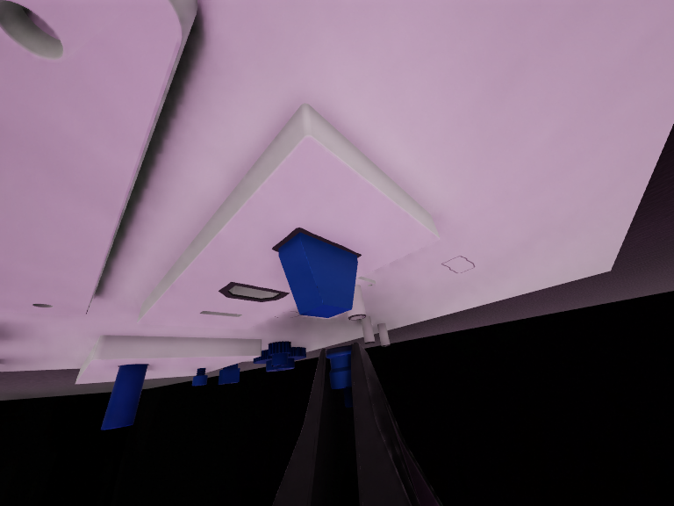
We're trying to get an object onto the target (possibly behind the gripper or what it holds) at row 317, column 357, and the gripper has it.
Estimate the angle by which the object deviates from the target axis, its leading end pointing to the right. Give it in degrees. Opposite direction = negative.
-1.5
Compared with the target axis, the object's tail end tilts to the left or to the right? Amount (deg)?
Right, 1.5 degrees
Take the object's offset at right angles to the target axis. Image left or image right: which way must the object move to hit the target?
Image right
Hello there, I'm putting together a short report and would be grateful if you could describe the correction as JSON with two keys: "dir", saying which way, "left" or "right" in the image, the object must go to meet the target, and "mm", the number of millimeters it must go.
{"dir": "right", "mm": 9}
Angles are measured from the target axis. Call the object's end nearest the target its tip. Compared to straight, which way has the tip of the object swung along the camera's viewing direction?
Toward the camera
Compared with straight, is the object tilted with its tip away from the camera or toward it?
It's tilted with its tip toward the camera.
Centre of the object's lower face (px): [340, 347]
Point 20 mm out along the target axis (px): [365, 366]
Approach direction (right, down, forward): [-0.12, -0.87, 0.48]
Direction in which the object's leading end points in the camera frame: [-0.15, -0.89, 0.43]
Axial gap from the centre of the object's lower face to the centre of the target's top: 12 mm
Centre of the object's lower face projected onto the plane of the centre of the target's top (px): [337, 320]
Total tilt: 3.8 degrees
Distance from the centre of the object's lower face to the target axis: 9 mm
